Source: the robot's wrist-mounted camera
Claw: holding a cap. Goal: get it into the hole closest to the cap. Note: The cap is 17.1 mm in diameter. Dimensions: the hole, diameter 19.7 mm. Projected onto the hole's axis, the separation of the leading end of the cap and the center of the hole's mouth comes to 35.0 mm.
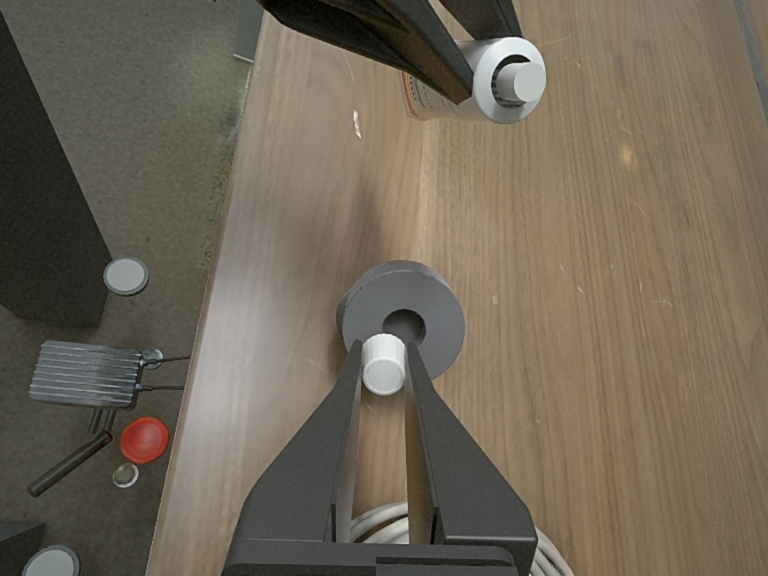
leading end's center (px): [383, 354]
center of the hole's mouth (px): [403, 330]
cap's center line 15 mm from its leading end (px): [384, 374]
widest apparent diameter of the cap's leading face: 47 px
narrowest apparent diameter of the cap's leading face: 42 px
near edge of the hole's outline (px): [401, 309]
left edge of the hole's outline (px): [381, 333]
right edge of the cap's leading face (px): [407, 352]
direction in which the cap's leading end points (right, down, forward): [0.00, -0.31, 0.95]
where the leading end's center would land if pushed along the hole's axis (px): [382, 325]
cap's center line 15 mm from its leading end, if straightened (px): [384, 370]
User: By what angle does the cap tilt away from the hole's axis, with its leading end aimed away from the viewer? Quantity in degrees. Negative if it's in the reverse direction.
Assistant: -4.7
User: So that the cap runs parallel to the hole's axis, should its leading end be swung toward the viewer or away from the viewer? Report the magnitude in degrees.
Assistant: away, 4.7°
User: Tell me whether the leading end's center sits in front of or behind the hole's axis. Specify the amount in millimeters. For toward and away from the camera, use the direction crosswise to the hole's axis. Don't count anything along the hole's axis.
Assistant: in front, 3 mm
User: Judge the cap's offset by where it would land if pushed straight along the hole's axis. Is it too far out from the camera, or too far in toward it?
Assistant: Too far in toward the camera, 3 mm.
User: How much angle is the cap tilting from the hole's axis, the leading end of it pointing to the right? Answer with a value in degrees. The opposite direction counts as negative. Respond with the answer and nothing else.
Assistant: 1.3
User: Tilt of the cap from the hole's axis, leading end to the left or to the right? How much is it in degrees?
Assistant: right, 1.3°
